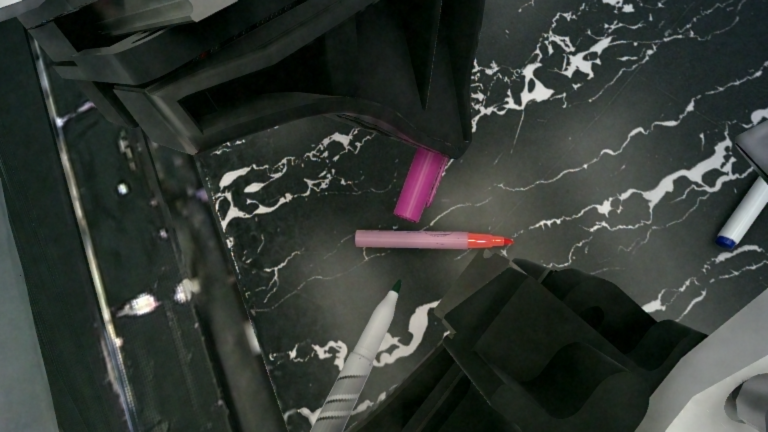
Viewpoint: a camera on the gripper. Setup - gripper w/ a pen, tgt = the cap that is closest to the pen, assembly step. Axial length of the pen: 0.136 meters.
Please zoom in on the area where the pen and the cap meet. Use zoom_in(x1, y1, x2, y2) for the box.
zoom_in(330, 180, 520, 370)
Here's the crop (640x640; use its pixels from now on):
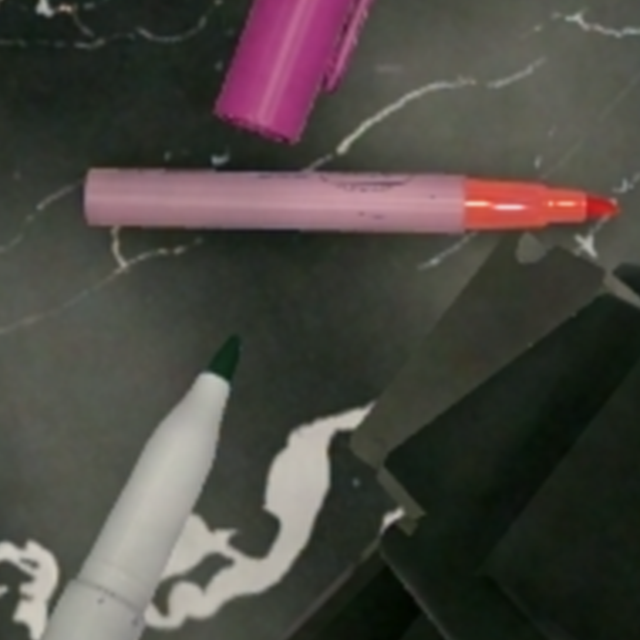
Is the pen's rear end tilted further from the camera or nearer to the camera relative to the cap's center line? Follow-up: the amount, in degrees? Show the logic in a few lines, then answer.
If it were straight, the pen would be seen about 93° from end-on
It's seen about 66° from end-on
Its rear end leans 93 - 66 = 27° nearer to the camera, so its leading end points further from the camera
=> Nearer, 27 degrees
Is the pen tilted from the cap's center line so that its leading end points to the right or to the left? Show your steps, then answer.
Leading end at (237, 335)
30 mm back along its center line: (131, 552)
If it were straight, that would be at (151, 563)
The difference has a component of 23.9 px to the left
At about 8.41 px/mm, that's 23.9 / 8.41 = 2.8 mm
Its rear end leans asin(2.8 / 30) = 5° that way, so its leading end points to the right
=> Right
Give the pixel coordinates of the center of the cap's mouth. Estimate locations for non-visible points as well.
(255, 128)
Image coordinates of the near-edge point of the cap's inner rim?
(255, 124)
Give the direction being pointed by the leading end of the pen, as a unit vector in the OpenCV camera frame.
[0.43, -0.75, 0.50]
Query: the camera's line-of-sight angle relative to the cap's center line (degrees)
85 degrees
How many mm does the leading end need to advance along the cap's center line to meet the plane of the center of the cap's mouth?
24.5 mm
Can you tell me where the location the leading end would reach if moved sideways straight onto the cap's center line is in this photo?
(182, 318)
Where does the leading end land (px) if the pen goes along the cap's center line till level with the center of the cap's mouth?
(306, 153)
